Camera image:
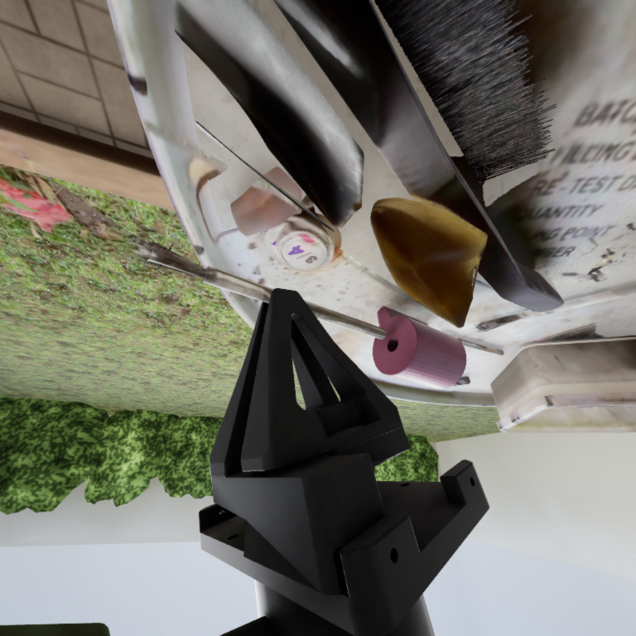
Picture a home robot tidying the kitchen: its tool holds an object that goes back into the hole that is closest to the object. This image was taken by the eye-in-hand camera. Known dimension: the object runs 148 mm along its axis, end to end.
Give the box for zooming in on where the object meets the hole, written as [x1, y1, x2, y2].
[320, 280, 420, 380]
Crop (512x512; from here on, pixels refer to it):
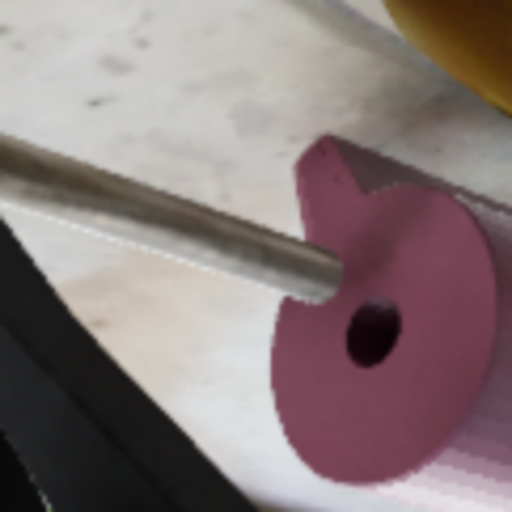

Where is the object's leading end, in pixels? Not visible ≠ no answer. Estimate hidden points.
[326, 278]

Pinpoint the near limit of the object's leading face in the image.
[347, 285]

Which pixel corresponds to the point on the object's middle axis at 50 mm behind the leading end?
[53, 174]

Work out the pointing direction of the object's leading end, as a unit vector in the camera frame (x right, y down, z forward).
[0.77, 0.27, 0.58]

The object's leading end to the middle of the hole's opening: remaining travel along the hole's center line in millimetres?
3.5 mm

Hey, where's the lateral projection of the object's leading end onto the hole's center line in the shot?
[352, 325]

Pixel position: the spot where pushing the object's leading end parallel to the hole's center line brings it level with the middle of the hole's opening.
[345, 284]

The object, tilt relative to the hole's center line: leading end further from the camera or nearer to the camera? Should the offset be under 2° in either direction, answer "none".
further

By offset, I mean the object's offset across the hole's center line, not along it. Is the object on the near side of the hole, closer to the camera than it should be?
No

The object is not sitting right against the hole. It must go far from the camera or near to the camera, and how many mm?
Near to the camera, by 8.0 mm.
